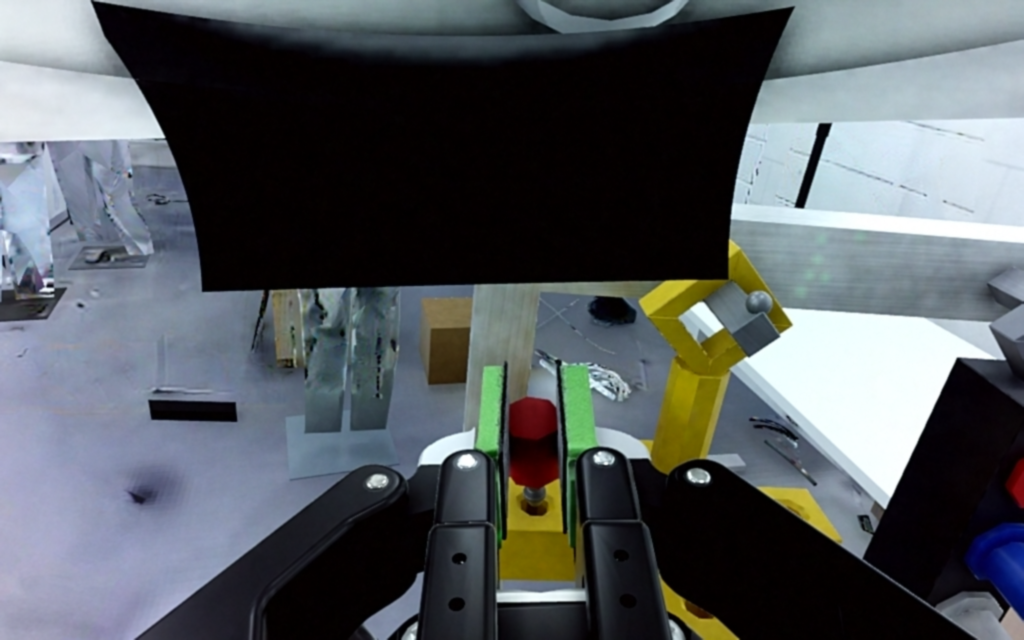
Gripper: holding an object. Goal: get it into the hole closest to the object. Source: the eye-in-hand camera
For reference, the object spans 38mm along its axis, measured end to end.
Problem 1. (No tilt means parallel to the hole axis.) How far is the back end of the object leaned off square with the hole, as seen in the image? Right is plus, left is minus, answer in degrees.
-6°
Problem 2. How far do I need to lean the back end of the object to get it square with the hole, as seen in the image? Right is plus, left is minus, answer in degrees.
6°
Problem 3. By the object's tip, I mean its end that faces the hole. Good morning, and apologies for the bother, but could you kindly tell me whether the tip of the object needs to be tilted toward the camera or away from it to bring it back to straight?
Toward
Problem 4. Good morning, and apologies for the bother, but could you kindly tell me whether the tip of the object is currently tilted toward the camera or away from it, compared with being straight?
Away
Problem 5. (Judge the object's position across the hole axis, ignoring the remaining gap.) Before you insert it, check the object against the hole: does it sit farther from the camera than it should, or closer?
Closer
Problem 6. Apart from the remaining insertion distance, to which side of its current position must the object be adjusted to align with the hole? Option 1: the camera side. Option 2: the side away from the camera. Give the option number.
2
